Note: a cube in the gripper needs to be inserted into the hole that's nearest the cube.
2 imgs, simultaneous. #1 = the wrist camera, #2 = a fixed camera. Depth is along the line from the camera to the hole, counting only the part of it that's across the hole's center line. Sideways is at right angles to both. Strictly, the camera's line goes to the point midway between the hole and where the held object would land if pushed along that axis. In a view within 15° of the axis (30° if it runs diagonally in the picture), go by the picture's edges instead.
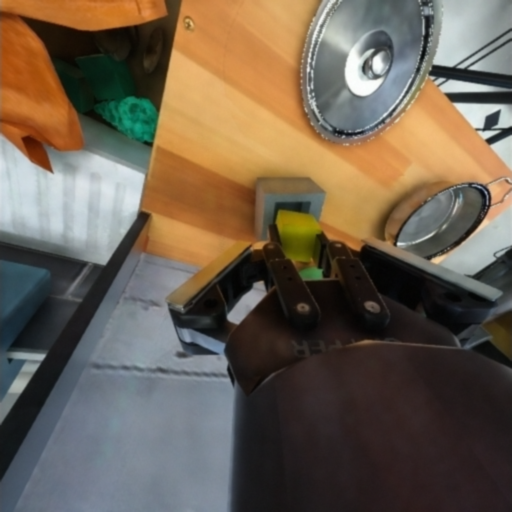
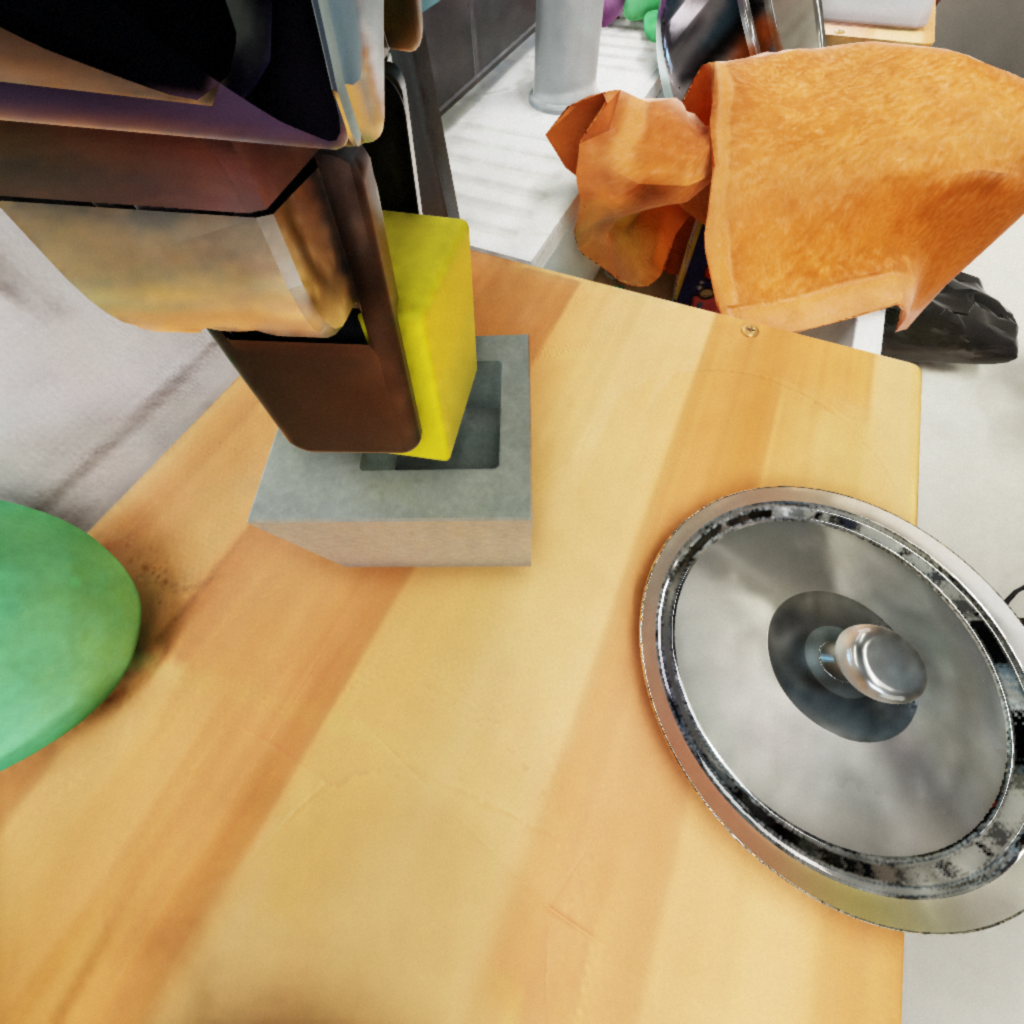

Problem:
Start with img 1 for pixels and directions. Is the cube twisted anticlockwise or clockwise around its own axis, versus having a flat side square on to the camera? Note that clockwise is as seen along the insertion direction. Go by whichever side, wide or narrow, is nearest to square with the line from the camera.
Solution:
clockwise
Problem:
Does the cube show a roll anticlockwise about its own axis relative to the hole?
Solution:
no
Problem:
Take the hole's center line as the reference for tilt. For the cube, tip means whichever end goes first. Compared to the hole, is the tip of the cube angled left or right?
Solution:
Right.
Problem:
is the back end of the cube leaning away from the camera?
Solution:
no
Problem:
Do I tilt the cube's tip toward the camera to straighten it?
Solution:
Yes.
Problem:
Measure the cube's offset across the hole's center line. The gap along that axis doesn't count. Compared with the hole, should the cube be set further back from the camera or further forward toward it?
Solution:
Further forward
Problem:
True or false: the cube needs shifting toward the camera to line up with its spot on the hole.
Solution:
True
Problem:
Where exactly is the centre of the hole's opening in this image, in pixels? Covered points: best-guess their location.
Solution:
[290, 218]
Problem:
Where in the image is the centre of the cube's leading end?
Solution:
[291, 227]
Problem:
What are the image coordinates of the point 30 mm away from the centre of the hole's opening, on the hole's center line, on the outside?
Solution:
[301, 237]
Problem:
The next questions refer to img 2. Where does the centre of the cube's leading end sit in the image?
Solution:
[400, 403]
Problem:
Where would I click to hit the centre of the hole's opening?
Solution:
[434, 411]
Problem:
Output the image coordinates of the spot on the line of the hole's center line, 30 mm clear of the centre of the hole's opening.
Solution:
[382, 279]
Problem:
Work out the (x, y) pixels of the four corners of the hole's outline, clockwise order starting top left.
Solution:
[380, 364], [501, 360], [499, 468], [358, 470]
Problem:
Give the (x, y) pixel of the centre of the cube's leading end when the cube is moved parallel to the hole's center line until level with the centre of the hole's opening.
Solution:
[406, 414]
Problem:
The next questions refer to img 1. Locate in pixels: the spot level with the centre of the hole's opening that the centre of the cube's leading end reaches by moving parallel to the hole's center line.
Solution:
[290, 225]
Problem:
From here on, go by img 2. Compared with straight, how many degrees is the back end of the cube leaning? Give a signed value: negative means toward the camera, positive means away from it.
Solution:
+5°
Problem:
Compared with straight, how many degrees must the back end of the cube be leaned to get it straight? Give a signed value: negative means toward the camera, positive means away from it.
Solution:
-5°
